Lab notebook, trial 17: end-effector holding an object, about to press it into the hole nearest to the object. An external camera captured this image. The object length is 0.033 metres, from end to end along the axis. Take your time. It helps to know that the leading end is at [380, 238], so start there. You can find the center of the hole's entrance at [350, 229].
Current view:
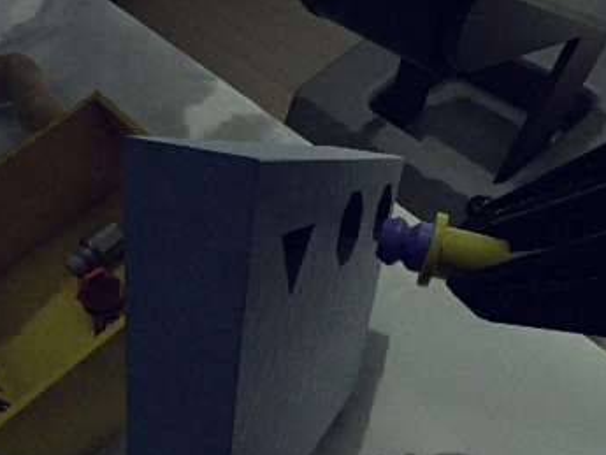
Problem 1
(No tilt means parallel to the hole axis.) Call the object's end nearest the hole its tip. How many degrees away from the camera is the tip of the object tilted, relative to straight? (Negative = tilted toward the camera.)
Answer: -8.6°

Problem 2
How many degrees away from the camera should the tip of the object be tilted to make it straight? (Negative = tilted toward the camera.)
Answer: 8.6°

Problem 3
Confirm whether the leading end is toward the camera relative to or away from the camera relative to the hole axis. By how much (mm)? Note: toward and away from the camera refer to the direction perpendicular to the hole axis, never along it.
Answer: 7 mm away

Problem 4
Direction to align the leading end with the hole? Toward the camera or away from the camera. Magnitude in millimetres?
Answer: 7 mm toward

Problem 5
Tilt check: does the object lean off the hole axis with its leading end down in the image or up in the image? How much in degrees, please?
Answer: 1.3° up
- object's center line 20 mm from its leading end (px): [452, 255]
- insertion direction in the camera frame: [-0.90, -0.27, 0.33]
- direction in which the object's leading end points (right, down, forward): [-0.95, -0.27, 0.18]
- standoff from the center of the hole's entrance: 7 mm
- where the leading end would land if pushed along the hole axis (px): [355, 233]
